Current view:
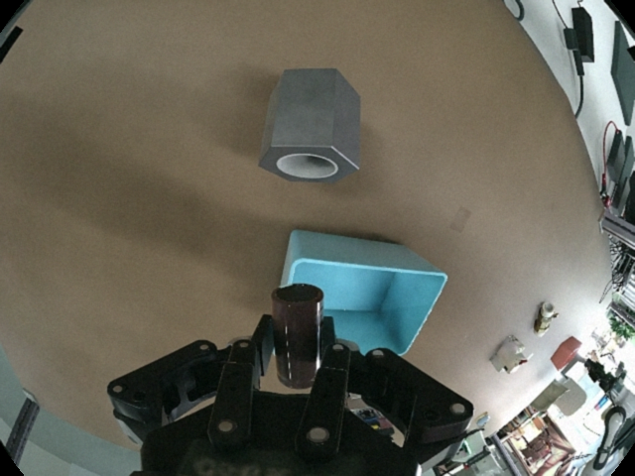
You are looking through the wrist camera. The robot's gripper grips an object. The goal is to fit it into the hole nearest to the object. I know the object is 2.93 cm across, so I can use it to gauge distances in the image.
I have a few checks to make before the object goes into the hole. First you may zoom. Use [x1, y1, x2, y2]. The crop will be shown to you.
[110, 50, 470, 410]
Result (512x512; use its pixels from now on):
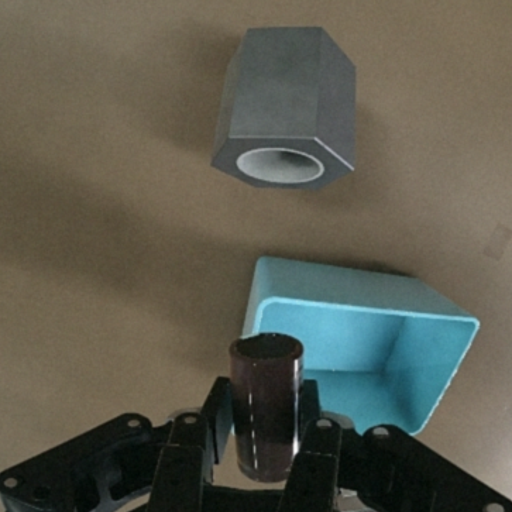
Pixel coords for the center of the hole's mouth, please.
[280, 167]
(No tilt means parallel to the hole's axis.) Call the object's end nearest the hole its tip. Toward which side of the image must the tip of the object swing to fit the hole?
Right
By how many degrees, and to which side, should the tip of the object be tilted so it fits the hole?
5° to the right
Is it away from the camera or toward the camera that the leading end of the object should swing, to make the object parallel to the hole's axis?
away
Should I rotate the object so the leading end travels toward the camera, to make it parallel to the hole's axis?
no
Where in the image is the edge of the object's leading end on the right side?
[304, 345]
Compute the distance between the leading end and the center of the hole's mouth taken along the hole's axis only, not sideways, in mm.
70.0
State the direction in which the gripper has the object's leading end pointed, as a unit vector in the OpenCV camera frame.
[0.01, -0.98, -0.22]
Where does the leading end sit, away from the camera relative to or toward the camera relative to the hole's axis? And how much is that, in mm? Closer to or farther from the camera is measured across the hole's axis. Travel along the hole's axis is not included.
4.8 mm away
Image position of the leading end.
[265, 345]
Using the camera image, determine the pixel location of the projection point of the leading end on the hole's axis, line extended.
[264, 346]
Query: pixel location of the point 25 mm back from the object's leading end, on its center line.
[267, 400]
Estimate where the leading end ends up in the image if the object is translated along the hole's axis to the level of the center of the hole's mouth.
[280, 171]
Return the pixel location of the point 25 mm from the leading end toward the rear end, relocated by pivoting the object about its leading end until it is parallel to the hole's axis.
[261, 408]
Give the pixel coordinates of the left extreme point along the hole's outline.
[240, 164]
